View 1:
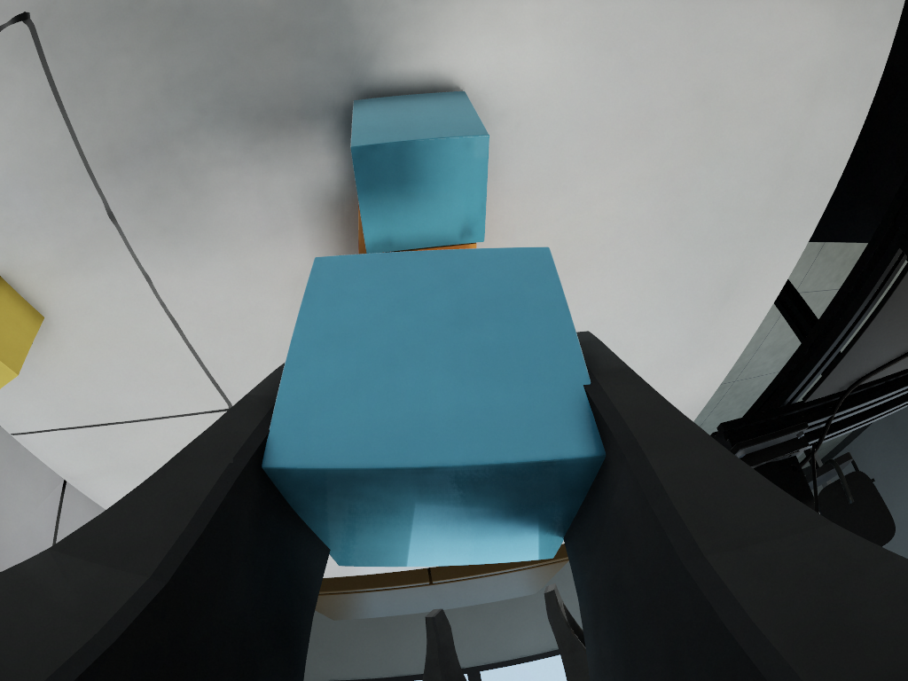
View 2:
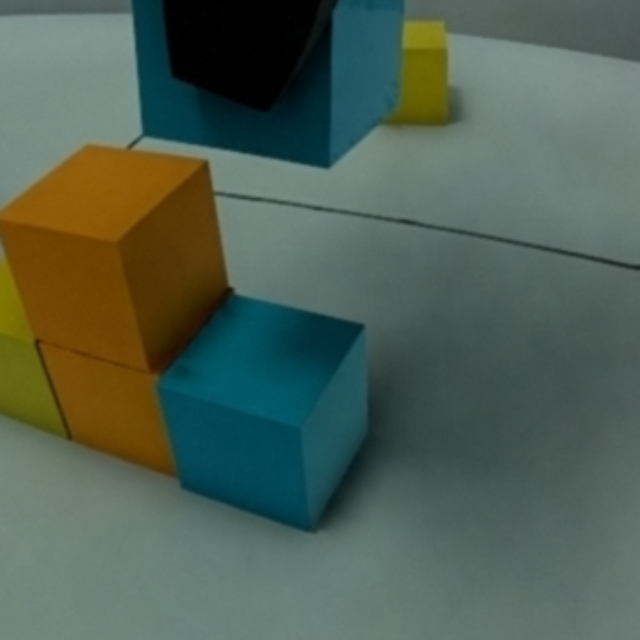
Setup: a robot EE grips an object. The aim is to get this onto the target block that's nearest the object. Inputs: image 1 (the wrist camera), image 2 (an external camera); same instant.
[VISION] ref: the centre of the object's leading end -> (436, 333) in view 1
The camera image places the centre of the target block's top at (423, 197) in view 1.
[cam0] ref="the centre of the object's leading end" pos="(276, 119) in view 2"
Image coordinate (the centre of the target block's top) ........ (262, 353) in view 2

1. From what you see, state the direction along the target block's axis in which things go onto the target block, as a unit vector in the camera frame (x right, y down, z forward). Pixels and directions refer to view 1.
[-0.16, -0.75, 0.64]
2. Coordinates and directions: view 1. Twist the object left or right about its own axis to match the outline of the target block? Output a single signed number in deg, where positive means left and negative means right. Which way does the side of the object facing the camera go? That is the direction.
-1
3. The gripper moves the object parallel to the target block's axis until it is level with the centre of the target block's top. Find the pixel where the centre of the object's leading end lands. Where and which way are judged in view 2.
(301, 351)
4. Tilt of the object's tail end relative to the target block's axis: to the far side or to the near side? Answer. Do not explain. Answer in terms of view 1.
Near side
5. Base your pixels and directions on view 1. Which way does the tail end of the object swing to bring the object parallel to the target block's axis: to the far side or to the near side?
Far side
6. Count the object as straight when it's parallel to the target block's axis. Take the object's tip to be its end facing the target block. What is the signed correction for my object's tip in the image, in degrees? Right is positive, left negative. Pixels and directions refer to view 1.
-6°
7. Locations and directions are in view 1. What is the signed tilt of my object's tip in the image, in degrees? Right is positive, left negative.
6°
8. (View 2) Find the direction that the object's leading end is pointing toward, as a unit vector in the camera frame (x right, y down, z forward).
[0.04, 0.77, 0.63]
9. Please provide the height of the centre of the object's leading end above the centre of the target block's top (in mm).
63 mm
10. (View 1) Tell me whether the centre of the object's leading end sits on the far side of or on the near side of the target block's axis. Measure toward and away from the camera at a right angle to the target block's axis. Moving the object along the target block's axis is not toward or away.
Near side
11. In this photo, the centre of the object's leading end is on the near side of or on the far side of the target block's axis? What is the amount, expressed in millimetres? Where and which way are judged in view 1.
Near side, 9 mm
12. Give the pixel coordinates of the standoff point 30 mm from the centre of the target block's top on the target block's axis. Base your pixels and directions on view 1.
(436, 258)
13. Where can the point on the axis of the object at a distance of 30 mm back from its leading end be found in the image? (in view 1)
(439, 471)
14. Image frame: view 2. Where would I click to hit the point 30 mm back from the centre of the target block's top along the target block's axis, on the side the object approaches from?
(248, 254)
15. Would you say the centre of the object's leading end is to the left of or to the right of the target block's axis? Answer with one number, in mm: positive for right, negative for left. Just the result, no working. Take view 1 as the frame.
-3
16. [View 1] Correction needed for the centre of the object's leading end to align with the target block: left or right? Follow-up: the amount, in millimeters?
Right, 3 mm
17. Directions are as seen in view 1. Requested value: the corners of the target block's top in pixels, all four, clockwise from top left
(349, 146), (490, 134), (485, 242), (366, 255)
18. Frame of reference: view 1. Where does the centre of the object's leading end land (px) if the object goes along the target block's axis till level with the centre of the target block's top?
(408, 174)
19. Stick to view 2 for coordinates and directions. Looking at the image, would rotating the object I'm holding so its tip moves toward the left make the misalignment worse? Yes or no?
Yes
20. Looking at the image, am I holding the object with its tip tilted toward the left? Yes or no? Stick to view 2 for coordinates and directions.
Yes
